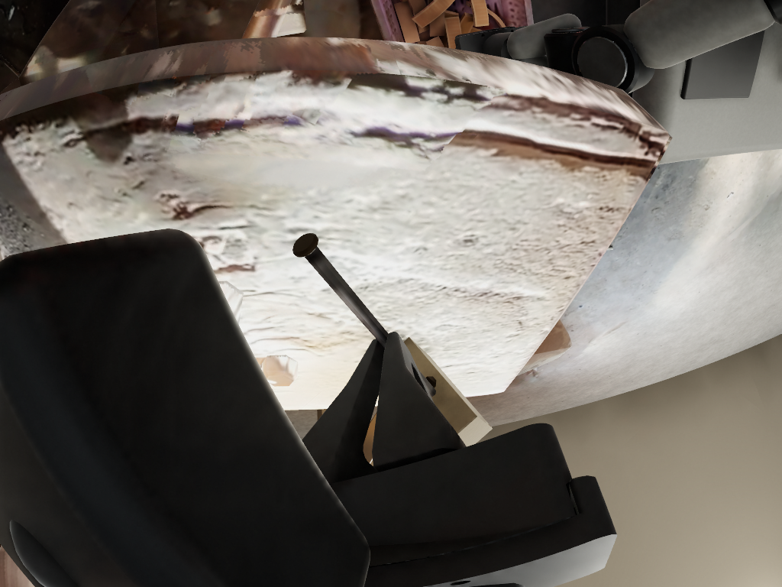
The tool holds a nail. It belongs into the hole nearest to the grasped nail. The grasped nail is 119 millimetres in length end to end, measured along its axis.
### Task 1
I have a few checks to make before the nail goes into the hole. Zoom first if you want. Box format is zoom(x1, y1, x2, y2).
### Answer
zoom(390, 360, 490, 460)
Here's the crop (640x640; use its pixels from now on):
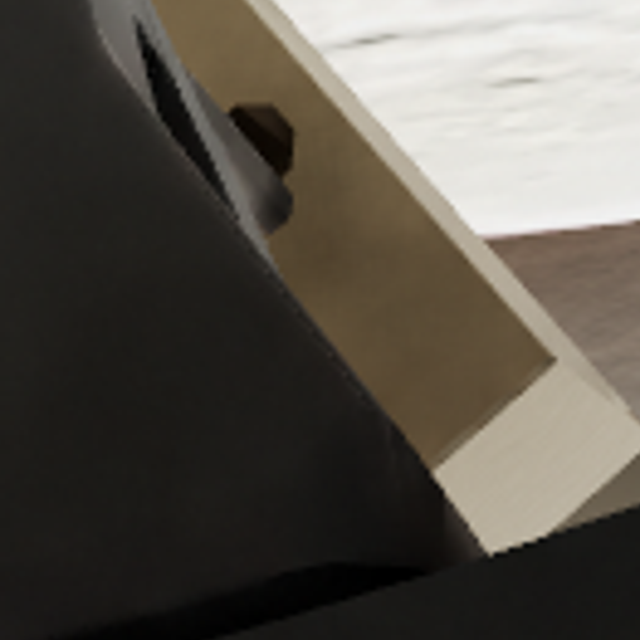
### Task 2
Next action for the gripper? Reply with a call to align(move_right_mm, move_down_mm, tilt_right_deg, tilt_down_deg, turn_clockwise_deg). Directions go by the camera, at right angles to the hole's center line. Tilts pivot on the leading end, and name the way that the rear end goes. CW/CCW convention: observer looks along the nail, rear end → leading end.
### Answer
align(-3.0, -7.0, -4, 4, 0)
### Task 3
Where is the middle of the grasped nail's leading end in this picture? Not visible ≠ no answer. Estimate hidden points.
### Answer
(265, 208)
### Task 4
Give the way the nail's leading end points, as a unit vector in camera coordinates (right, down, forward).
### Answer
[0.40, 0.56, 0.72]
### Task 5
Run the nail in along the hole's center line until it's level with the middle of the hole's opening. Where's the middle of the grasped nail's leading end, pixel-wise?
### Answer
(284, 222)
